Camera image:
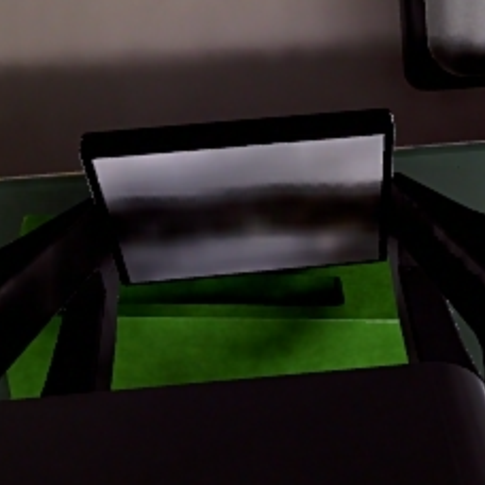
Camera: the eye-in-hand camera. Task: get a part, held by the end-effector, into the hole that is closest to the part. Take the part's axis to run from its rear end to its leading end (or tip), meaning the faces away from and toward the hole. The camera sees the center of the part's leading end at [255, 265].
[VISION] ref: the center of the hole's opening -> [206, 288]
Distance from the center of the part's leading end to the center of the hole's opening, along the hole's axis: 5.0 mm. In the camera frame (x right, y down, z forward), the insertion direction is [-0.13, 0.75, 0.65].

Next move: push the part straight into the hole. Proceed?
No. Tilt the part's rear end 9° to the right and 7° further from the camera, pivoting on its leading end. Shift the part 9.2 mm to the left and 2.1 mm nearer to the camera. Then guide it straight in.
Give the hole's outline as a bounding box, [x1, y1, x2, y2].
[57, 270, 345, 306]
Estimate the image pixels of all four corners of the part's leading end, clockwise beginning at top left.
[123, 266], [384, 242], [388, 263], [121, 288]
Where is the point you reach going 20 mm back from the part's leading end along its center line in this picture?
[245, 189]
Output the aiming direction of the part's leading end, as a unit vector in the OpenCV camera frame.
[0.02, 0.67, 0.74]
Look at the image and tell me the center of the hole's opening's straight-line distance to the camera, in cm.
15.7 cm
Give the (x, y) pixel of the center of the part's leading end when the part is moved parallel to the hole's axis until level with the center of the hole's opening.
[254, 284]
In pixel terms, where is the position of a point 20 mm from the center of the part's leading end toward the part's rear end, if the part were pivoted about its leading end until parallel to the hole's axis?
[263, 181]
